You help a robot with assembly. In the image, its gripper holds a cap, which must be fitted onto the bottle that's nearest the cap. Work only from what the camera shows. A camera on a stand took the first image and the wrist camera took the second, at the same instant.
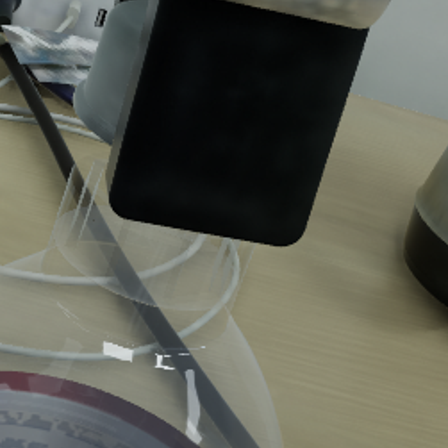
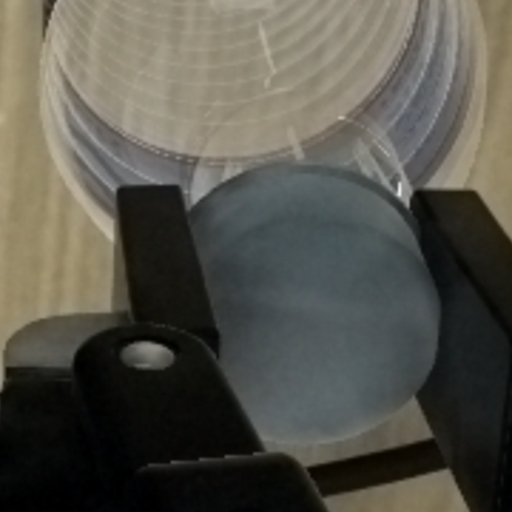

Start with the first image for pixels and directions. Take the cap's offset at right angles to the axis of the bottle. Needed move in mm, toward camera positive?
-4 mm

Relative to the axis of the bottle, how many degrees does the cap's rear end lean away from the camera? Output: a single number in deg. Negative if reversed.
0.7

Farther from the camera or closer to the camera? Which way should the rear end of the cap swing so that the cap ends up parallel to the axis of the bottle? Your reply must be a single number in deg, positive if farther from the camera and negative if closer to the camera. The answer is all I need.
-0.7

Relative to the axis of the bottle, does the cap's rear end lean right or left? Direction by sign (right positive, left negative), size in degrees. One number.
-0.2
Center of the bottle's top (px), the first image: (167, 196)
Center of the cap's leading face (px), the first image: (188, 133)
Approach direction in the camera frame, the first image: [-0.28, 0.87, 0.40]
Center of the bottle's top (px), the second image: (313, 242)
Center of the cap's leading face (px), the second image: (293, 280)
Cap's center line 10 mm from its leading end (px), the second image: (309, 328)
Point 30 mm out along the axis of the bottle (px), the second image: (361, 388)
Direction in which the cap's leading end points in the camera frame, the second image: [0.00, -0.39, 0.92]
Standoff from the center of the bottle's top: 0.011 m
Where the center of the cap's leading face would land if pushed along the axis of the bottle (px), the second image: (280, 234)
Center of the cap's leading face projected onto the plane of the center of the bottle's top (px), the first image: (162, 208)
